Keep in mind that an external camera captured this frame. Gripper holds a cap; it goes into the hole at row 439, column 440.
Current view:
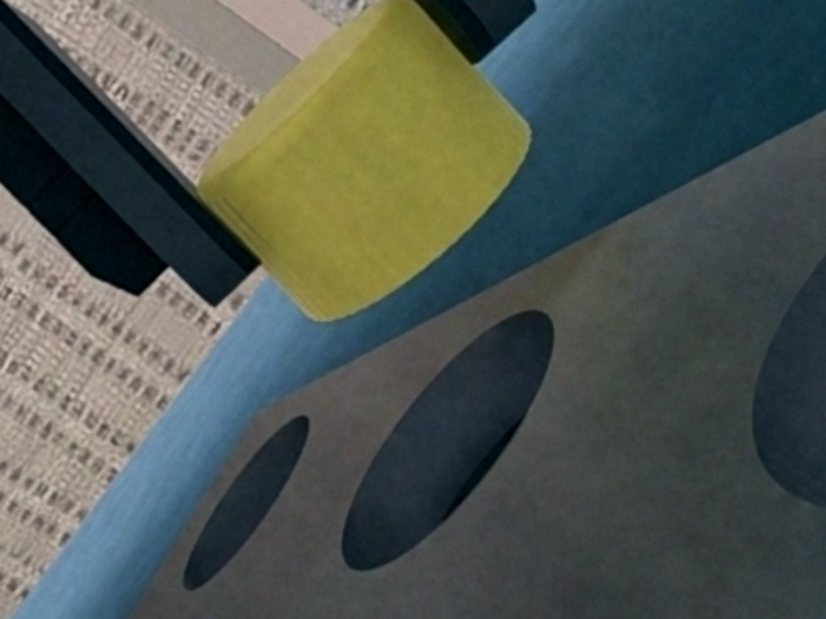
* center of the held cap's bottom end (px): [414, 223]
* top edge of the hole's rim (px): [543, 311]
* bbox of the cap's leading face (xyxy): [308, 122, 533, 323]
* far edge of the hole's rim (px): [409, 406]
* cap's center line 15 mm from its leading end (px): [321, 124]
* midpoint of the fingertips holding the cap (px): [315, 117]
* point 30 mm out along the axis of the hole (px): [194, 267]
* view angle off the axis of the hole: 72°
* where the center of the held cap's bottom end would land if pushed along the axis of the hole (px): [503, 286]
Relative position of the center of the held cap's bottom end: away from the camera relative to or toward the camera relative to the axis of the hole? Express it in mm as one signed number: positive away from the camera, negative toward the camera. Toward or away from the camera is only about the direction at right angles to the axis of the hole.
15.7
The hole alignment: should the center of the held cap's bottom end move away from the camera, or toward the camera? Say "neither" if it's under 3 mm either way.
toward
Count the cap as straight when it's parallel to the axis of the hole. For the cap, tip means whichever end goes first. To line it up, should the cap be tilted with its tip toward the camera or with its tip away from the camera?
Tilt it 6° with its tip toward the camera.
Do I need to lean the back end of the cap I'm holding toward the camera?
No.
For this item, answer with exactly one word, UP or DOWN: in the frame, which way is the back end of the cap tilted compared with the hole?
UP
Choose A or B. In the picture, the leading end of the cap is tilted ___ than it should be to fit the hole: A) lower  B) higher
A
